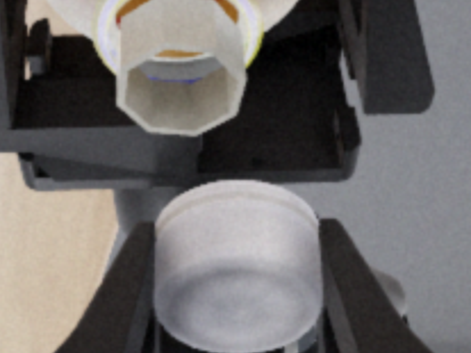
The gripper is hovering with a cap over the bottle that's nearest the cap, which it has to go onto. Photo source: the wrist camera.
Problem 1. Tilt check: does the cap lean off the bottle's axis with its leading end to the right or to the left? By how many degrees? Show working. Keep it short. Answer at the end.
Leading end at (237, 238)
10 mm back along its center line: (237, 283)
If it were straight, that would be at (241, 286)
The difference has a component of 3.0 px to the left
At about 5.81 px/mm, that's 3.0 / 5.81 = 0.5 mm
Its tail end leans asin(0.5 / 10) = 3° that way, so its leading end points to the right
Final answer: Right, 3 degrees
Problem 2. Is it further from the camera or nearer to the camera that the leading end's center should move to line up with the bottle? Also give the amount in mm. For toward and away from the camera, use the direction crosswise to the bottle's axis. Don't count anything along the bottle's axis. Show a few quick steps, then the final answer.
Leading end at (237, 238), bottle at (180, 92)
Gap along the axis ≈ 23.3 mm
Pushed straight on, it lands at (228, 139)
Its miss has a component of 49.8 px further from the camera
Scale that way ≈ 3.7 px/mm
Offset = 49.8 / 3.7 = 13.5 mm
Final answer: Nearer, 13.5 mm
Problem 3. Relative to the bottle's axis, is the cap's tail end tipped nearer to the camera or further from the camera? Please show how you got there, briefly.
If it were straight, the cap would be seen about 56° from end-on
It's seen about 49° from end-on
Its tail end leans 56 - 49 = 7° nearer to the camera, so its leading end points further from the camera
Final answer: Nearer
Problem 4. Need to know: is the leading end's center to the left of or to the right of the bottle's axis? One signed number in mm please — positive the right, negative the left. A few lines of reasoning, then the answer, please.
Leading end at (237, 238), bottle at (180, 92)
Gap along the axis ≈ 23.3 mm
Pushed straight on, it lands at (228, 139)
Its miss has a component of 44.5 px to the right
Scale that way ≈ 5.36 px/mm
Offset = 44.5 / 5.36 = 8.3 mm
Final answer: 8.3
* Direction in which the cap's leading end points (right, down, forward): [-0.01, -0.79, 0.61]
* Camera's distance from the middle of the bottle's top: 15.2 cm
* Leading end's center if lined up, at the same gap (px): (185, 196)
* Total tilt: 7 degrees
